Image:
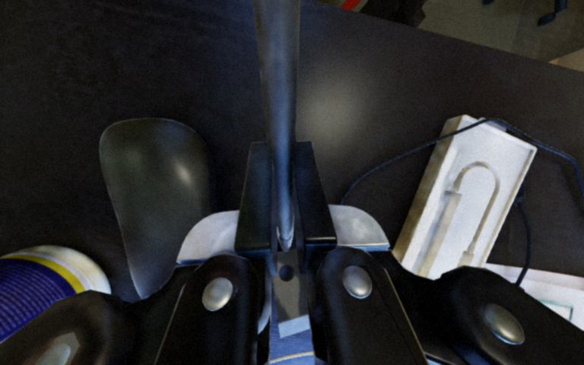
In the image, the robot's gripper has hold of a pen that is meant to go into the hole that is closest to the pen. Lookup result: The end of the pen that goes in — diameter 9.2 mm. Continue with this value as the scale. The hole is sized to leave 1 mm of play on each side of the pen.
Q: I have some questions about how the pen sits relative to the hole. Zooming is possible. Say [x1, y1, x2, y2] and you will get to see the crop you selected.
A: [220, 200, 320, 300]
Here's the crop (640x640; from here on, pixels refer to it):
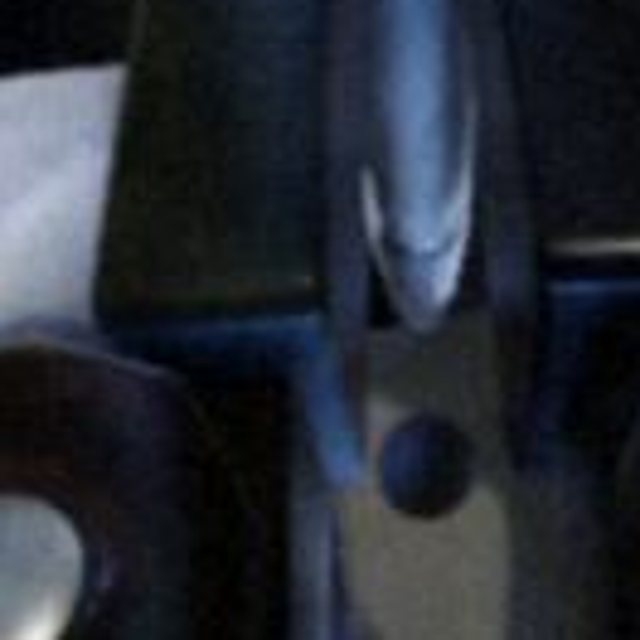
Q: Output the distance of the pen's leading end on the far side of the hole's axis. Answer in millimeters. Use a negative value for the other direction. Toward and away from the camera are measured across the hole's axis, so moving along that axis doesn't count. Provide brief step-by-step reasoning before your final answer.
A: Leading end at (421, 311), hole at (426, 465)
Gap along the axis ≈ 23.9 mm
Pushed straight in, it lands at (423, 421)
Its miss has a component of 43.5 px farther from the camera
Scale that way ≈ 9.2 px/mm
Offset = 43.5 / 9.2 = 4.7 mm
Answer: 4.7
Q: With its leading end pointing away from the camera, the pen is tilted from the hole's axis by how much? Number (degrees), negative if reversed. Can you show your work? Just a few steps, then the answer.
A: If it were straight, the pen would be seen about 29° from end-on
It's seen about 25° from end-on
Its rear end leans 29 - 25 = 4° closer to the camera, so its leading end points farther from the camera
Answer: 4
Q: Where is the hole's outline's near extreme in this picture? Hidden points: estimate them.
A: (427, 520)
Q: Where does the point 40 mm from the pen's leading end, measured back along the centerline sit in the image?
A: (412, 67)
